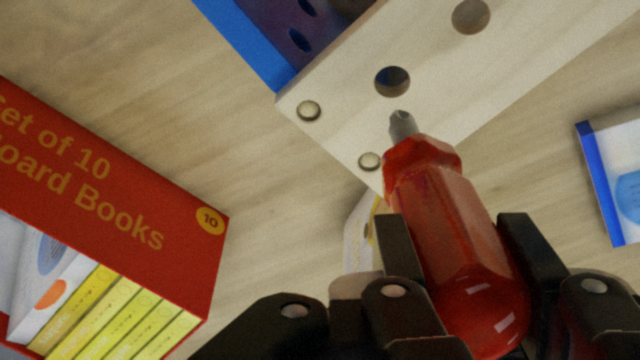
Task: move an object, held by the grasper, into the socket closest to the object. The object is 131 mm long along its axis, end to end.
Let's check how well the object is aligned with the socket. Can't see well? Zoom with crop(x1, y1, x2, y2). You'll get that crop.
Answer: crop(270, 0, 460, 190)
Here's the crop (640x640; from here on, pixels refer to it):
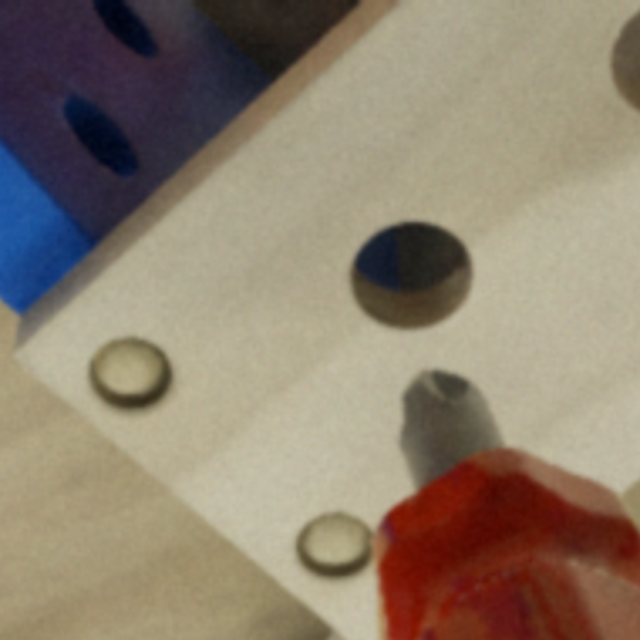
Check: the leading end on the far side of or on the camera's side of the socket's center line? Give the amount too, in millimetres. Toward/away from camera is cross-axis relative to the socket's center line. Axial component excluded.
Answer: 2.3 mm to the camera's side
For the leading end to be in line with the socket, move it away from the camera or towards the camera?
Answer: Away
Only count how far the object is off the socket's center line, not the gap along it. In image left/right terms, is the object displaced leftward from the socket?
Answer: No
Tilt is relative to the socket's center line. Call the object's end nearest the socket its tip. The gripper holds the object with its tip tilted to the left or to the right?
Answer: The tip is tilted to the left.
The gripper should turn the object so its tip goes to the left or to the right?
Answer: So the tip goes to the right.
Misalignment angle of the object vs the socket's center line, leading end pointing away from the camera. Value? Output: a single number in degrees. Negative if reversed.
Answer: 12
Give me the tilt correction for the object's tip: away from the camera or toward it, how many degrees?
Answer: Toward the camera, 12°
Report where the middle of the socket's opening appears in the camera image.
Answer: (412, 277)
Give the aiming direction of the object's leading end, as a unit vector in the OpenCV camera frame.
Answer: [-0.02, -0.41, 0.91]
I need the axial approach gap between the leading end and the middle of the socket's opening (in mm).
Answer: 29.1
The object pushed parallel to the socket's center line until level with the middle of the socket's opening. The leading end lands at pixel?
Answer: (416, 259)
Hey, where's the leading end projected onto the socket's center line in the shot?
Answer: (424, 403)
